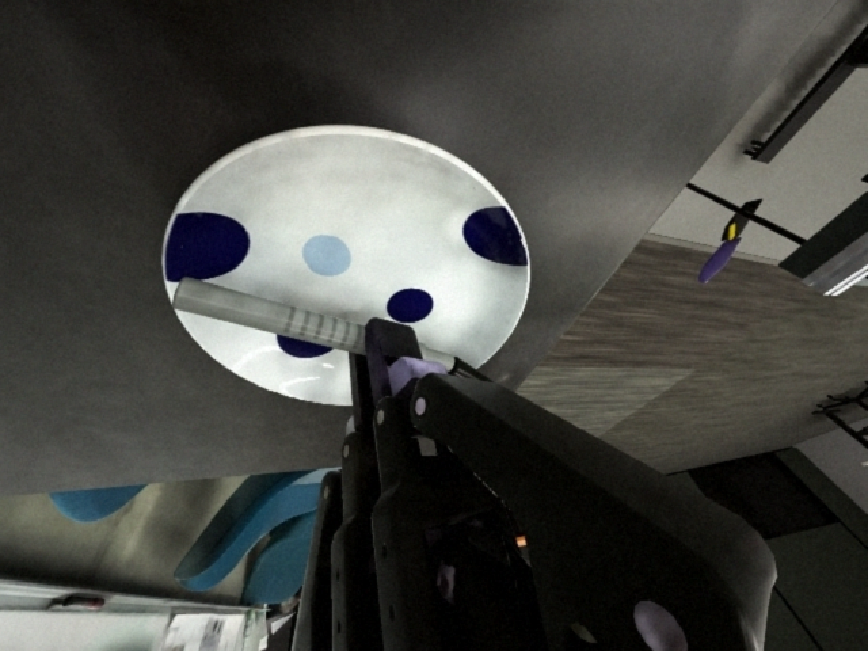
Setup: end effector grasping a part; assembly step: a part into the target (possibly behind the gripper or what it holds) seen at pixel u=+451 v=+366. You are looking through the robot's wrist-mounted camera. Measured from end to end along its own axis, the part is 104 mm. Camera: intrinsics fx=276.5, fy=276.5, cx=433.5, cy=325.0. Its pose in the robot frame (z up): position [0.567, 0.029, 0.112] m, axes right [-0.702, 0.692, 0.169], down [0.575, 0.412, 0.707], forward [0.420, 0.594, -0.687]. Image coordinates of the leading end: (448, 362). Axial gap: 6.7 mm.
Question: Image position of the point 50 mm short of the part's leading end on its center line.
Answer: (353, 337)

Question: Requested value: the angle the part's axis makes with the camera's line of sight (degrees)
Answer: 52°

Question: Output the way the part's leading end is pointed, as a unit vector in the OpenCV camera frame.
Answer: [0.79, 0.27, 0.55]

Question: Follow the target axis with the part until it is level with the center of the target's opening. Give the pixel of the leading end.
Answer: (457, 368)

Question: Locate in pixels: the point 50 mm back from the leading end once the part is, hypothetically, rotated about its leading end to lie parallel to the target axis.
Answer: (365, 306)

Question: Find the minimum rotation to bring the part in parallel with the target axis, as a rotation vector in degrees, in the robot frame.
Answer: [12, 2, -10]

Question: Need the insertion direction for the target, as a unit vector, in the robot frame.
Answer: [0.00, 0.99, 0.16]

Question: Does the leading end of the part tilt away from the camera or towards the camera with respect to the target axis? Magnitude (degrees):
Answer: away, 5°

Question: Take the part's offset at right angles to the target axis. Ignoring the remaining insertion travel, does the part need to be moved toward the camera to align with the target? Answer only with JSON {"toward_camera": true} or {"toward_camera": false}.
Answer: {"toward_camera": false}

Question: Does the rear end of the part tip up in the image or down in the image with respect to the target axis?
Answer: down

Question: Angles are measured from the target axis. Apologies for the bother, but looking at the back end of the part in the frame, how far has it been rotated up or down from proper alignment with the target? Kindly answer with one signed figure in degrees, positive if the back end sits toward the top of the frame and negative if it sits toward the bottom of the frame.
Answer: -15°

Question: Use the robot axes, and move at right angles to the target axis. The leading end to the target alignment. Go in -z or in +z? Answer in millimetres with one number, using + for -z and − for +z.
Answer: 4.1

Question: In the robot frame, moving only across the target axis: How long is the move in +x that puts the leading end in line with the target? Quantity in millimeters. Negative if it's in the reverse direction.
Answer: 4.2

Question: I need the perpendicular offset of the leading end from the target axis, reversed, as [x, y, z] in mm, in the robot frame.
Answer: [4.2, 0.7, -4.1]
